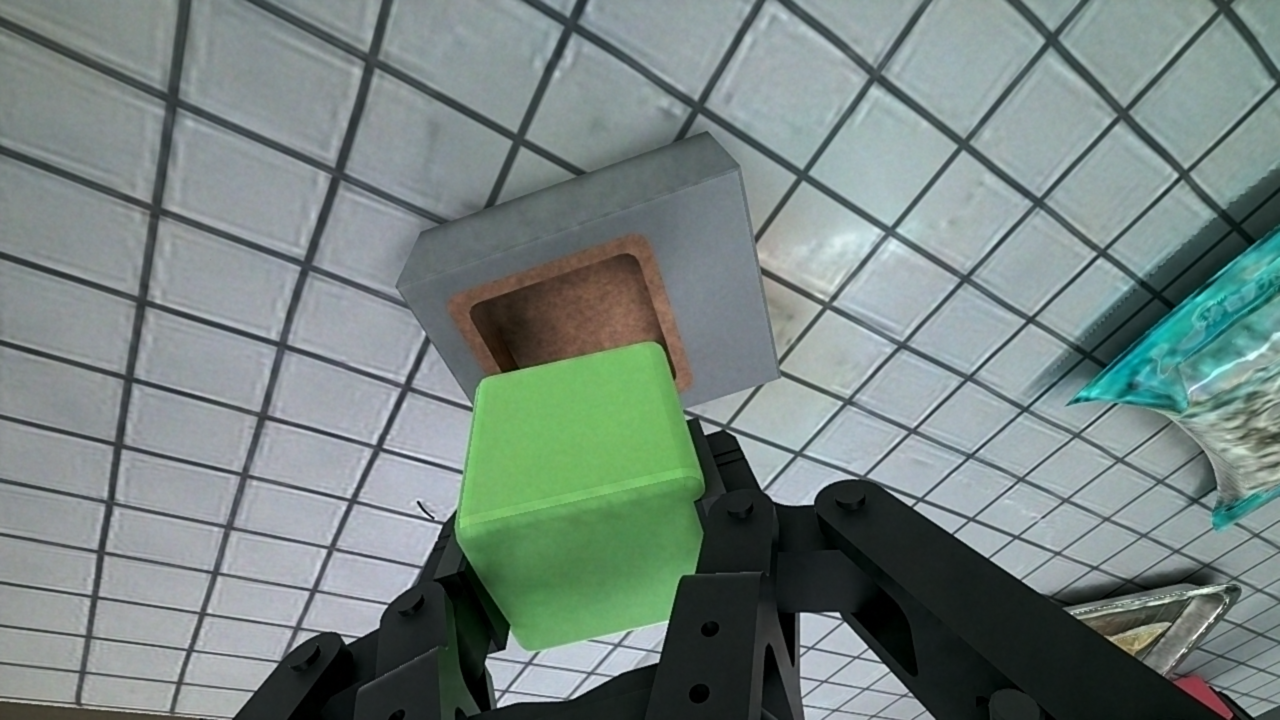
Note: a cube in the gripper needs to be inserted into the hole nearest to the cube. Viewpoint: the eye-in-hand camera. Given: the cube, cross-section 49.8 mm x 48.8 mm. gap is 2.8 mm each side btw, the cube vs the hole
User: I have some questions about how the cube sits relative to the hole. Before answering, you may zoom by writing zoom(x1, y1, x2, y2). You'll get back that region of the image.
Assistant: zoom(270, 140, 750, 620)
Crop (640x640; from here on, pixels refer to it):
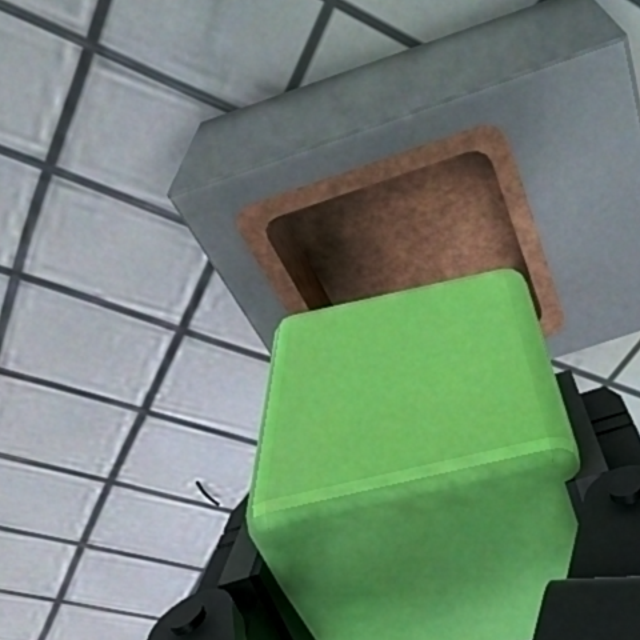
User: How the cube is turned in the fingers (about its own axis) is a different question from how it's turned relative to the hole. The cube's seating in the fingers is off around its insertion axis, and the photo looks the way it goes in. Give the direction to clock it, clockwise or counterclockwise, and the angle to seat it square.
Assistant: counterclockwise, 5.7°
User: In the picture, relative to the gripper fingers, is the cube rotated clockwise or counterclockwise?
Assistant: It's rotated clockwise.
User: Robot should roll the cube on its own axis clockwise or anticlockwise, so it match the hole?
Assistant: anticlockwise
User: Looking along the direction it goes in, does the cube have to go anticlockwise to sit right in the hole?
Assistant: Yes
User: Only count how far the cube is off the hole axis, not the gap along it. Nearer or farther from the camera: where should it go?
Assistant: nearer
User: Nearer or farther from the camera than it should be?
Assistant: farther
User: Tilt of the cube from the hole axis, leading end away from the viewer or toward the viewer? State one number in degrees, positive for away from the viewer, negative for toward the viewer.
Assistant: 0.1
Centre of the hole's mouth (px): [413, 276]
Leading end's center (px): [424, 375]
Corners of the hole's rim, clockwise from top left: [258, 223], [486, 145], [545, 322], [352, 385]
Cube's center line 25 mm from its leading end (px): [432, 463]
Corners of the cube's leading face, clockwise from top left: [276, 315], [517, 261], [547, 427], [345, 472]
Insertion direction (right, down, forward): [-0.13, -0.57, 0.81]
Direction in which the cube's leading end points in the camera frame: [-0.14, -0.57, 0.81]
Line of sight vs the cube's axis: 41.2°
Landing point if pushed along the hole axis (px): [416, 284]
